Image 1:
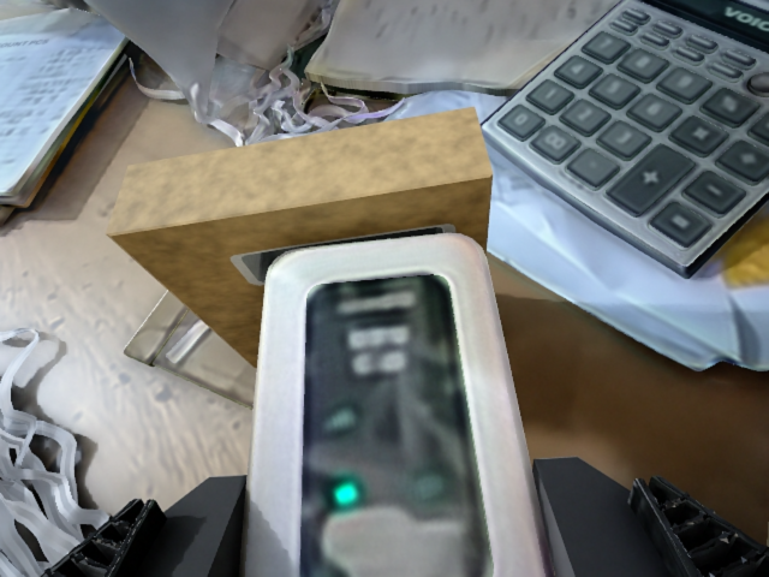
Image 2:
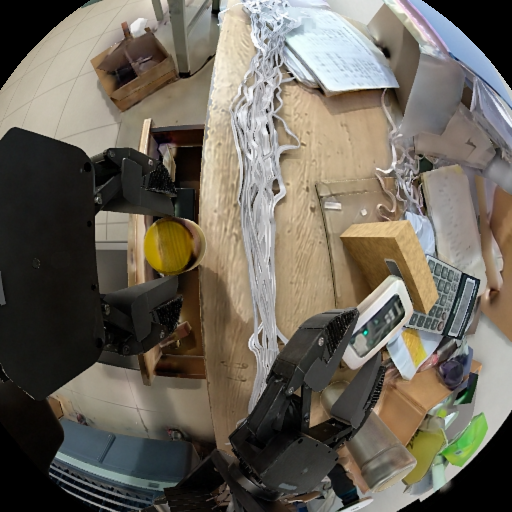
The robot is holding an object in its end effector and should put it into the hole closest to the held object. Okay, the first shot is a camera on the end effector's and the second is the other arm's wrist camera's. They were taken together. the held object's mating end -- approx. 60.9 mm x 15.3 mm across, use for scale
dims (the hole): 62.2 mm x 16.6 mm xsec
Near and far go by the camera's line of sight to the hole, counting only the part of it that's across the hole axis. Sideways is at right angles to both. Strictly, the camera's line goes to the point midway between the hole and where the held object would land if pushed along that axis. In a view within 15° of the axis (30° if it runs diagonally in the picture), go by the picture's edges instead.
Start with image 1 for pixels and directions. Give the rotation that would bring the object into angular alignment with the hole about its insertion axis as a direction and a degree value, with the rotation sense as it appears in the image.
anticlockwise 2 deg
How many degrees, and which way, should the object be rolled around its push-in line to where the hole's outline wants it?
2° counterclockwise.
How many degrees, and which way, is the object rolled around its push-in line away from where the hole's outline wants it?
2° clockwise.
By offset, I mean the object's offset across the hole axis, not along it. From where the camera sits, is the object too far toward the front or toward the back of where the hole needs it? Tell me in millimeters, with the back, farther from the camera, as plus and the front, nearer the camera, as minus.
-7.8 mm
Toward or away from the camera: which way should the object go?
Away from the camera
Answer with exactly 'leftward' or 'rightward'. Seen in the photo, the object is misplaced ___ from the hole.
rightward
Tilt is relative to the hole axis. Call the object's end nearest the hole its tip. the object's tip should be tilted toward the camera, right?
no
